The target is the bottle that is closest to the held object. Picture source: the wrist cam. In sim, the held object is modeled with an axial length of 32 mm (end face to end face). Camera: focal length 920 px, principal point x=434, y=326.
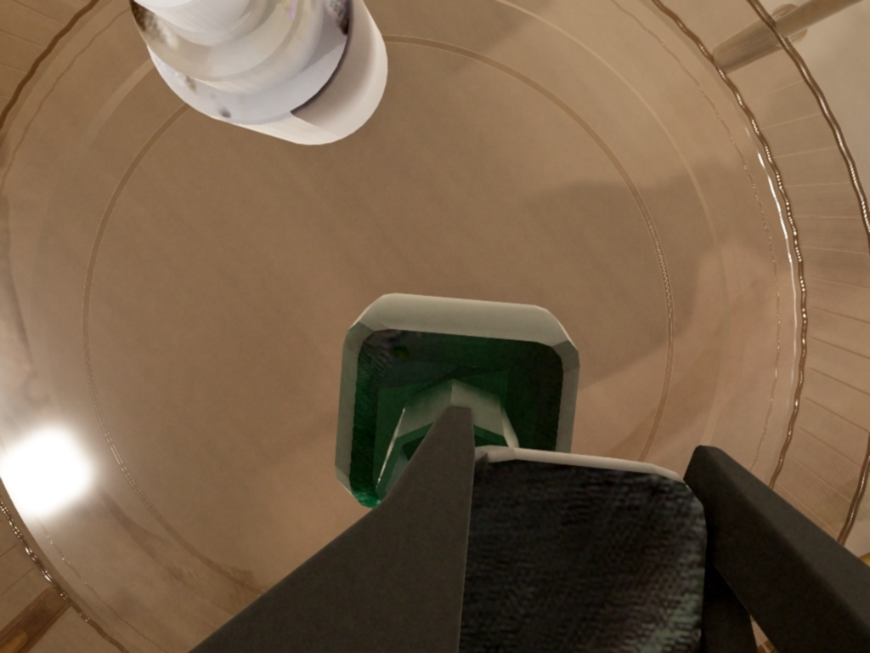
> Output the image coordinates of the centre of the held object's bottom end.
x=542, y=550
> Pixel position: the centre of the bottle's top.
x=451, y=489
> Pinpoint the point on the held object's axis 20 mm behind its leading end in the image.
x=562, y=569
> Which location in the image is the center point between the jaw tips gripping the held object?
x=572, y=463
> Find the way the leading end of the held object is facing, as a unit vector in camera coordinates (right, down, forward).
[0.00, 0.13, 0.99]
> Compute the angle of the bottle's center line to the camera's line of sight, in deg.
18
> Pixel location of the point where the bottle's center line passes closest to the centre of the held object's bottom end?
x=449, y=515
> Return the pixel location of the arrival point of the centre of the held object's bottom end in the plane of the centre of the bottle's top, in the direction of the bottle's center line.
x=537, y=522
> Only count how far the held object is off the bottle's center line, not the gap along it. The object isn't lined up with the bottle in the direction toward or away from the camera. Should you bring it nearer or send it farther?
Nearer
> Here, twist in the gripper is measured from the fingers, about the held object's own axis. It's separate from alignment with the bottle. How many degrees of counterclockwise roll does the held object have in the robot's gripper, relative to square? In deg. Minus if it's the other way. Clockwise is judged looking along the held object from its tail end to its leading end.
+3
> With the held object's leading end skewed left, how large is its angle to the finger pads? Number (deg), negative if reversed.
-2
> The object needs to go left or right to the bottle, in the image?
Left
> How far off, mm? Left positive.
-13.1 mm
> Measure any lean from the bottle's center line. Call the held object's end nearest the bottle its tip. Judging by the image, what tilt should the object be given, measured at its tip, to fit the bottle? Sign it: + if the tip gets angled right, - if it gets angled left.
4°
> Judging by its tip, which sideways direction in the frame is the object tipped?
Left
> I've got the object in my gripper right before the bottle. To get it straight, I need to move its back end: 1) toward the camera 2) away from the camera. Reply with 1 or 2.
2
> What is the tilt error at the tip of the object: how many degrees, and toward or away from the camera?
15° away from the camera
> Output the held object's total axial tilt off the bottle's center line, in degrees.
16
